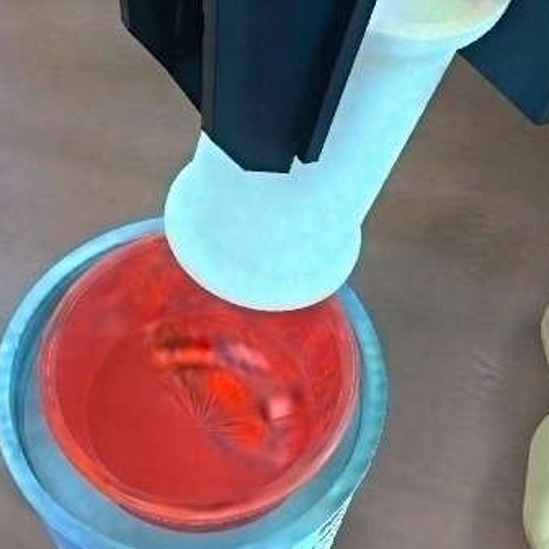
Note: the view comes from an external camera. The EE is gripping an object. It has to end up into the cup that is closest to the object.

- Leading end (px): x=260, y=230
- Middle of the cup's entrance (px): x=195, y=362
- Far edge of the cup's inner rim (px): x=200, y=237
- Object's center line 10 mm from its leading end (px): x=278, y=185
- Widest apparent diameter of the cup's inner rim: 291 px
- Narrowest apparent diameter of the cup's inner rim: 260 px
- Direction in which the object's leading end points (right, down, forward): [-0.10, 0.44, 0.89]
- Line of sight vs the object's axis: 41°
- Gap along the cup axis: 5.2 mm
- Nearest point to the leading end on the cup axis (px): x=194, y=346
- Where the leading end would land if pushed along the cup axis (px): x=258, y=249
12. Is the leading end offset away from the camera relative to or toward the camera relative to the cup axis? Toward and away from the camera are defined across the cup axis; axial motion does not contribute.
Away
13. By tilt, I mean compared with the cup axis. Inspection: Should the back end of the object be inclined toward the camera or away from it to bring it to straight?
The back end should be inclined 5° toward the camera.
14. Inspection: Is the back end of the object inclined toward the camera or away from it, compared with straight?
The back end is inclined 5° away from the camera.
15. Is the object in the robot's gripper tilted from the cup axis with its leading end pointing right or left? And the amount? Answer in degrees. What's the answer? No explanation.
Left, 12°
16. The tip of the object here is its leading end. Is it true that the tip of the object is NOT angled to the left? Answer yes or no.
no
